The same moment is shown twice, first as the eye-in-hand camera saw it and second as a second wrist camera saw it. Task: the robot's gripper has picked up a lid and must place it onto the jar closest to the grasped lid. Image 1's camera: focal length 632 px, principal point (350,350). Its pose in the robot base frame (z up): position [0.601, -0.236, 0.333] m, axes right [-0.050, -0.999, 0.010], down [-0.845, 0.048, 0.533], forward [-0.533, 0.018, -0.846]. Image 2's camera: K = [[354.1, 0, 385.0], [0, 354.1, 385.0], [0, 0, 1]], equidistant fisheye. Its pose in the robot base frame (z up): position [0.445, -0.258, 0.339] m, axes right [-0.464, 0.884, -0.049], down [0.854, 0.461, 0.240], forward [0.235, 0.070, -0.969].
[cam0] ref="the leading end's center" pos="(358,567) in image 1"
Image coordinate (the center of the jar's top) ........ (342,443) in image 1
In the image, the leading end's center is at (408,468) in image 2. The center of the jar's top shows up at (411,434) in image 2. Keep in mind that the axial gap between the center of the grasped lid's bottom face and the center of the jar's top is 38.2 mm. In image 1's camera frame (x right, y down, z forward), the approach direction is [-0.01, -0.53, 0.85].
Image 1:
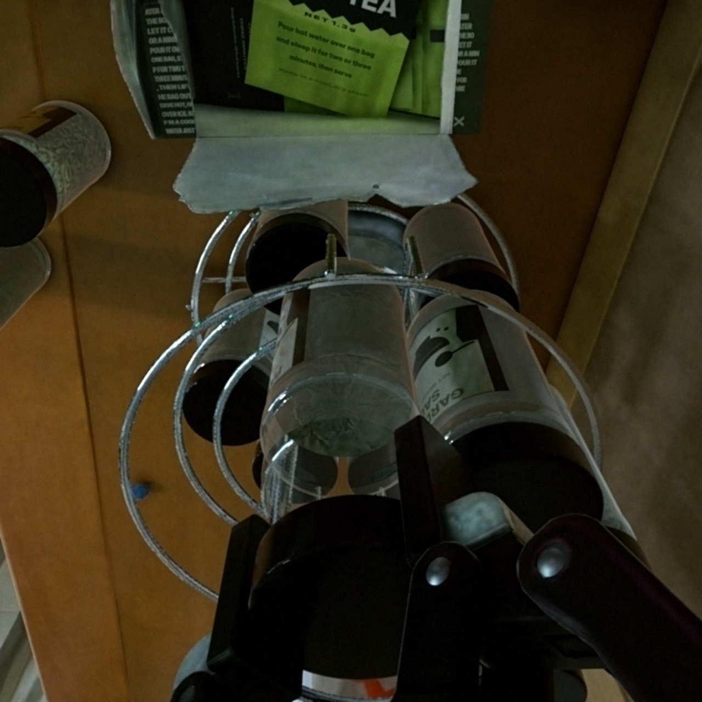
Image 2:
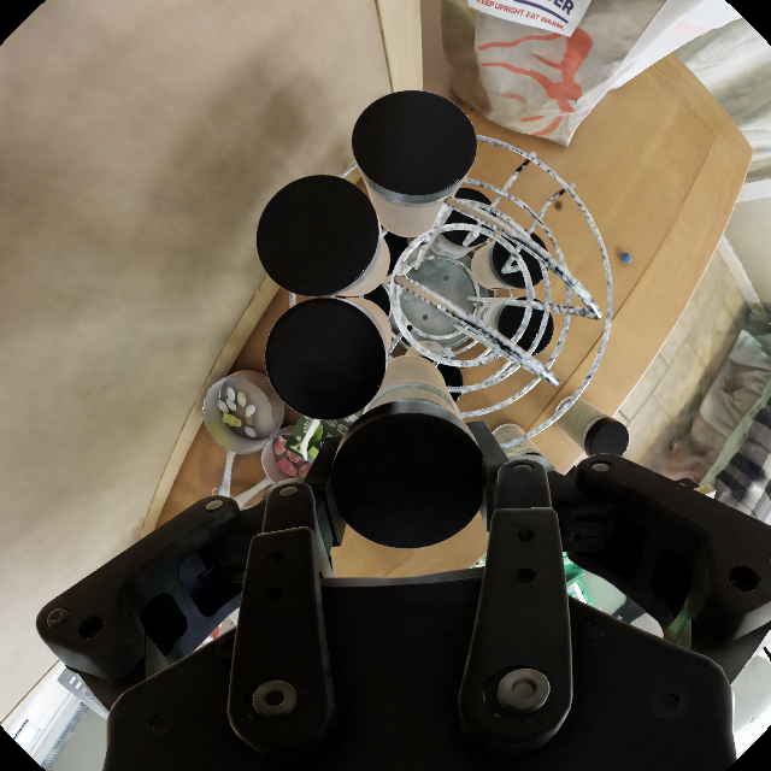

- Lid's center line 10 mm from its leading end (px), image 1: (359,608)
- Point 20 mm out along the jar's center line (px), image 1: (342,498)
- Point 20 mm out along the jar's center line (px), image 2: (412,455)
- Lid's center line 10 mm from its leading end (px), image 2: (409,485)
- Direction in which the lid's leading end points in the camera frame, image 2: [0.03, -0.24, 0.97]
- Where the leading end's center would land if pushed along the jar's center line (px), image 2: (407,425)
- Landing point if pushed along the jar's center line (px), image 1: (356,450)
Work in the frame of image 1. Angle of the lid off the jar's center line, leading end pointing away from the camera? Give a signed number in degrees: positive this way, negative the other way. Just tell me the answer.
0
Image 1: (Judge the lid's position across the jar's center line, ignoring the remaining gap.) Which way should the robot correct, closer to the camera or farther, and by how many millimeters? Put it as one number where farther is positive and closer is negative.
-2.5 mm
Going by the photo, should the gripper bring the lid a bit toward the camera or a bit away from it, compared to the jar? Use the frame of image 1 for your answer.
A bit toward the camera, 2.5 mm.
